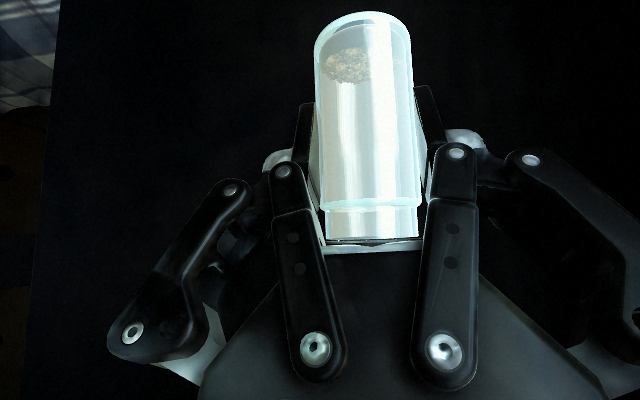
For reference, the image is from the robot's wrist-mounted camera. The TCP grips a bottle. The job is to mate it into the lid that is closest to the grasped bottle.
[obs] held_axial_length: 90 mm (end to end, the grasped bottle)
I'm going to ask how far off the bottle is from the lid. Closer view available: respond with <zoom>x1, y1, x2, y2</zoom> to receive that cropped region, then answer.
<zoom>220, 40, 540, 360</zoom>
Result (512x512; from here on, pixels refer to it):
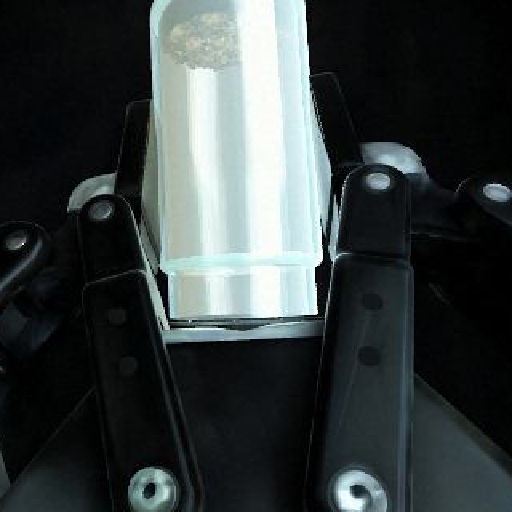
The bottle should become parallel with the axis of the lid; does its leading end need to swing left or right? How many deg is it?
0°
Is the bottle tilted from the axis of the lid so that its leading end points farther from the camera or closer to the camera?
Farther
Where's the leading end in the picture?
[241, 316]
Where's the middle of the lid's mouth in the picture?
[249, 319]
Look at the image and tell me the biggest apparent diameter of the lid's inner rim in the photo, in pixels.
155 px
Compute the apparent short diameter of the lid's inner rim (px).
4 px
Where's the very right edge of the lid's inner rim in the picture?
[328, 317]
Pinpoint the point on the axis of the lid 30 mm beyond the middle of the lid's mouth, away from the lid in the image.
[242, 210]
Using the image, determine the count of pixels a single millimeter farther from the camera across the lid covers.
0.1
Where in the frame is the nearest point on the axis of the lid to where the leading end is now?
[248, 315]
